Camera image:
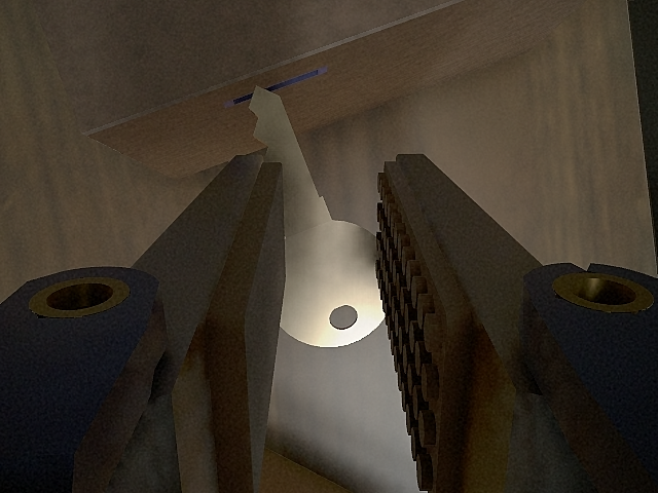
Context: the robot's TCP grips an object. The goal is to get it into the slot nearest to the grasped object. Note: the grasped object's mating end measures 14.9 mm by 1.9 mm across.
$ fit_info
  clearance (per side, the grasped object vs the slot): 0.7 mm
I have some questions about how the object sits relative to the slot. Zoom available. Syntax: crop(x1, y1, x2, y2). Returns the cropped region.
crop(110, 0, 490, 380)
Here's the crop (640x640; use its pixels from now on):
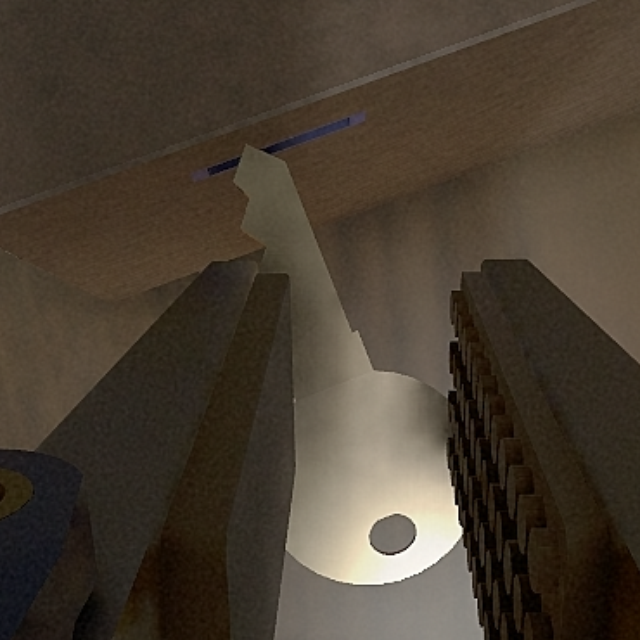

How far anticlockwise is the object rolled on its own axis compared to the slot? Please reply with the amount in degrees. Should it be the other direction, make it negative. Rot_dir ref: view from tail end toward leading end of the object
1

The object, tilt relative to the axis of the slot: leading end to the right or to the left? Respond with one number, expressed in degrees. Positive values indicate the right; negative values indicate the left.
0

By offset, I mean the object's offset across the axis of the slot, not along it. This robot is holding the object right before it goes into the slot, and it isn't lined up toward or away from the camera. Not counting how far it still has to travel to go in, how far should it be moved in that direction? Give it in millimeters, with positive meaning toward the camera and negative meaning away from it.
-9.7 mm

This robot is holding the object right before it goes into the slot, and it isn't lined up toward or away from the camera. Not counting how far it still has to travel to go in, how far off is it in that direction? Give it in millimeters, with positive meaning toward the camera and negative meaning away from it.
+9.7 mm

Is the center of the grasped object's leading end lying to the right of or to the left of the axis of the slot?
Left

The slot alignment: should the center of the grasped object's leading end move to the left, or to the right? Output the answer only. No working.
Right
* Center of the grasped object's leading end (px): [248, 145]
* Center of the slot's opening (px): [278, 146]
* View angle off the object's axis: 76°
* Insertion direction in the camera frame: [-0.35, -0.94, -0.01]
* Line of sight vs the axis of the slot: 76°
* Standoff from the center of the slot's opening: 1.3 mm
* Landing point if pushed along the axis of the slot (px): [243, 133]
